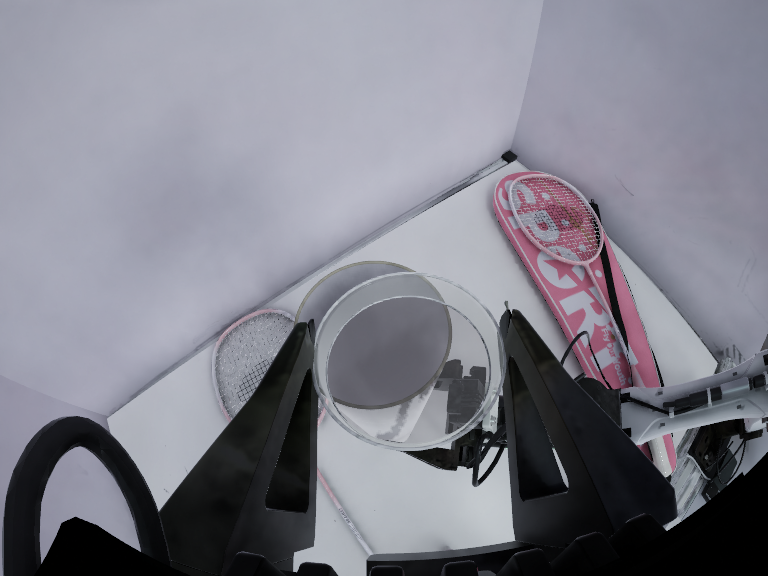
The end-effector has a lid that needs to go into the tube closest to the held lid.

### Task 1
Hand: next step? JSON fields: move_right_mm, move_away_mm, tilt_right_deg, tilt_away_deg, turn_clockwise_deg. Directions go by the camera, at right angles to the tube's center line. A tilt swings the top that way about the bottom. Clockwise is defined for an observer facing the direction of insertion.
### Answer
{"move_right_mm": -12.9, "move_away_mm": 18.2, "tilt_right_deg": 0, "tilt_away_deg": -6, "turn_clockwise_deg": 0}
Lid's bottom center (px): [408, 365]
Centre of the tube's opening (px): [370, 328]
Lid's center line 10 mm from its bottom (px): [408, 354]
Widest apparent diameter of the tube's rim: 153 px
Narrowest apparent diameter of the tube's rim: 141 px
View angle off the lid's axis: 22.1 deg
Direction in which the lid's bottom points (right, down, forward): [0.06, 0.58, 0.81]
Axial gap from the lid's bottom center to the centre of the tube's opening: 0.0047 m
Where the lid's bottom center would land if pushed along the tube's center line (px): [408, 368]
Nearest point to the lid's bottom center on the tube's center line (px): [369, 323]
